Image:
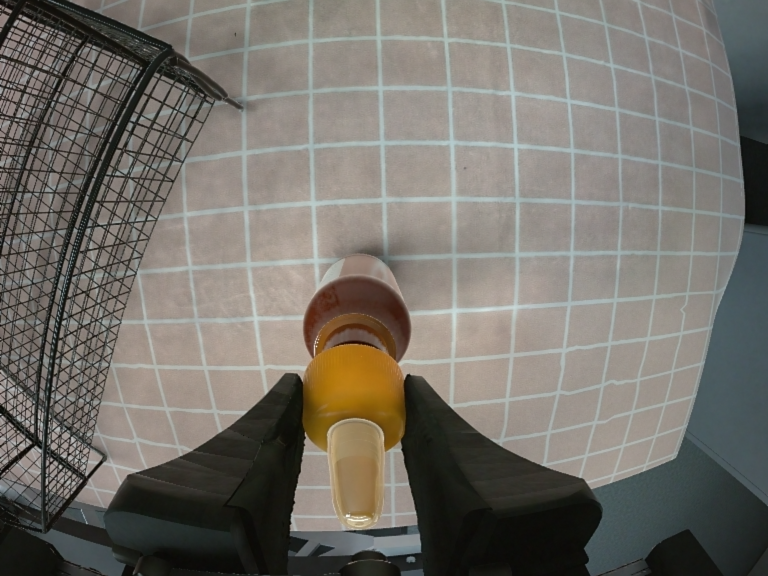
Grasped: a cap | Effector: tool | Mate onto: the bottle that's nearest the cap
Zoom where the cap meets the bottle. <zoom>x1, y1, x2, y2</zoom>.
<zoom>160, 246, 490, 576</zoom>
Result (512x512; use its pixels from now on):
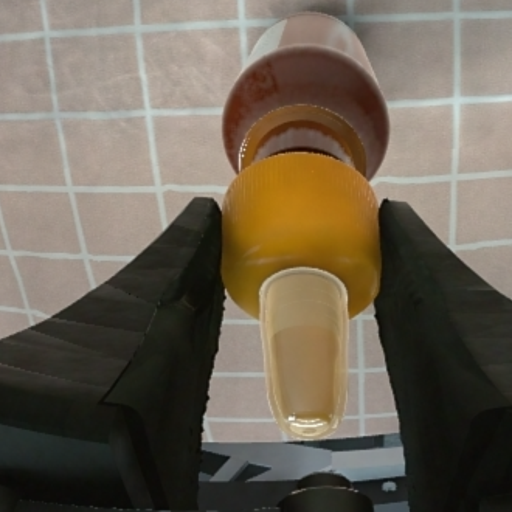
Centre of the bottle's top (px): (302,199)
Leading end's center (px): (300,213)
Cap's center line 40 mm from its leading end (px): (301,380)
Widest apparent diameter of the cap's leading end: 155 px
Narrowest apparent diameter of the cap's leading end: 114 px
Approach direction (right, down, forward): [-0.05, -0.21, 0.98]
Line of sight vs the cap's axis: 43°
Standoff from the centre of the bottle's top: 6.3 mm
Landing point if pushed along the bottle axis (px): (300,200)

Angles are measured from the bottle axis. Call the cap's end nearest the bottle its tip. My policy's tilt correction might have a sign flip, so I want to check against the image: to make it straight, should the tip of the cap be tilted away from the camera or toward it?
The tip should be tilted away from the camera.

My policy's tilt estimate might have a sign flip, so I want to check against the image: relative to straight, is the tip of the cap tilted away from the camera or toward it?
The tip is tilted toward the camera.

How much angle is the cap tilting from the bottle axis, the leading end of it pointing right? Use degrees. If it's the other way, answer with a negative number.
-2

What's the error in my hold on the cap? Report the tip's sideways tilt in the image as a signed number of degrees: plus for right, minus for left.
-2°
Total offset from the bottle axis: 0.4 mm
